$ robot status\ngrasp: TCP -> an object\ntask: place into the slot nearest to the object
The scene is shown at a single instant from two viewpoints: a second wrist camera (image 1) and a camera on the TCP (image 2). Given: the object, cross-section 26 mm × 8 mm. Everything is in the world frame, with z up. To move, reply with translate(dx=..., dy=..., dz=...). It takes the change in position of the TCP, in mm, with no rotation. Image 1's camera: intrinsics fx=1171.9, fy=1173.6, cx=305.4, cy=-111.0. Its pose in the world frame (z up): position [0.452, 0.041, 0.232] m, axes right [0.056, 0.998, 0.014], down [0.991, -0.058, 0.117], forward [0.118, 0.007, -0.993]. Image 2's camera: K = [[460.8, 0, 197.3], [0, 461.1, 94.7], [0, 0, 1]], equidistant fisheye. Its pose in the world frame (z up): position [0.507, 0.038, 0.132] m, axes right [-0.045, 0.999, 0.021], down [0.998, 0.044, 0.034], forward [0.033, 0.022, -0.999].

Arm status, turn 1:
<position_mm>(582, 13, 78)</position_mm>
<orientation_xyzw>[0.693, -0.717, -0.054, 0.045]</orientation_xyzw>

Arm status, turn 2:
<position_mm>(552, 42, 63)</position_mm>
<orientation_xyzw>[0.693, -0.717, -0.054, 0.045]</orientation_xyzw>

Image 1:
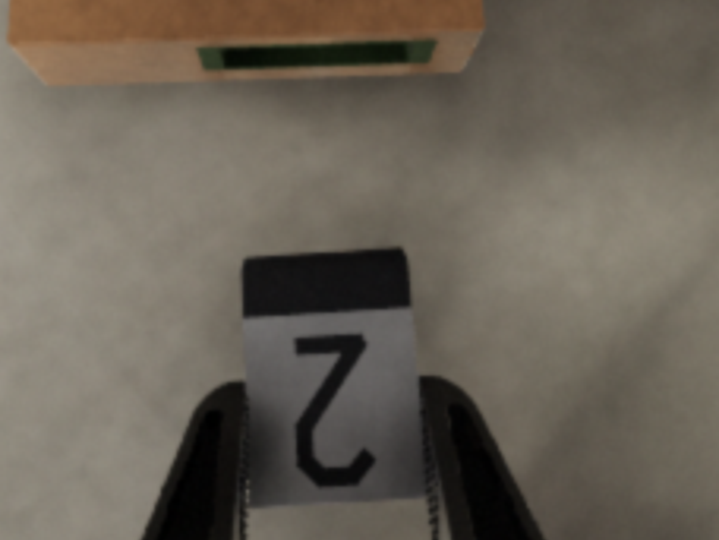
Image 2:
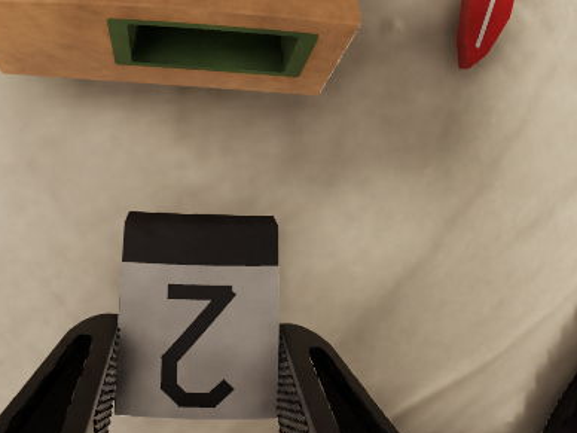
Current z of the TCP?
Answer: 63 mm

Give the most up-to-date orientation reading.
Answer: [0.693, -0.717, -0.054, 0.045]

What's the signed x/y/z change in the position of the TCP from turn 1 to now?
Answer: (-30, 29, -15)

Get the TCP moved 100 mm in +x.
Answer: translate(dx=100, dy=0, dz=0)
